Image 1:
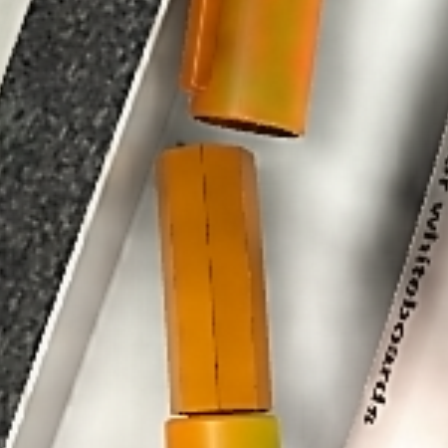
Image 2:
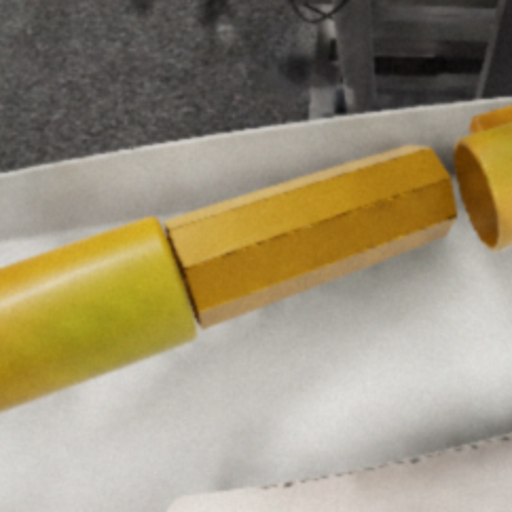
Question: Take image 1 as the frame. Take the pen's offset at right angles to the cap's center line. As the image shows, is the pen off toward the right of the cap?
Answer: No
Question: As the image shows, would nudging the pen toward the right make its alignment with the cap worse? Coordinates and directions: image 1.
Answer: No
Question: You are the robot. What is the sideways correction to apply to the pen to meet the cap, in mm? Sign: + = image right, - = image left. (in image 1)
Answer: +4.9 mm
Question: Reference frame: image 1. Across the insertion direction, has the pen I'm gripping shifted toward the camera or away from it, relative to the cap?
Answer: It has shifted away from the camera.
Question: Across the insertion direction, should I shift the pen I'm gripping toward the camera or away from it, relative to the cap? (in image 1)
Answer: I should shift it toward the camera.
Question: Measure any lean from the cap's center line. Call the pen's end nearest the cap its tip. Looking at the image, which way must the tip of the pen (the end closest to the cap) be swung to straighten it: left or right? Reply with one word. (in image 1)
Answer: right
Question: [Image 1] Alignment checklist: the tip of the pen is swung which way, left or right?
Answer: left
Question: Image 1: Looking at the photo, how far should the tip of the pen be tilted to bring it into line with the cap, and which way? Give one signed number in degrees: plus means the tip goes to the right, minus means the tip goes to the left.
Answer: 13.1°
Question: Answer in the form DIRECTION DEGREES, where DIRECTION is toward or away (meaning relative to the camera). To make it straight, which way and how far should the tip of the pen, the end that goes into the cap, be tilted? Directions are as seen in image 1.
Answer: toward 11.9
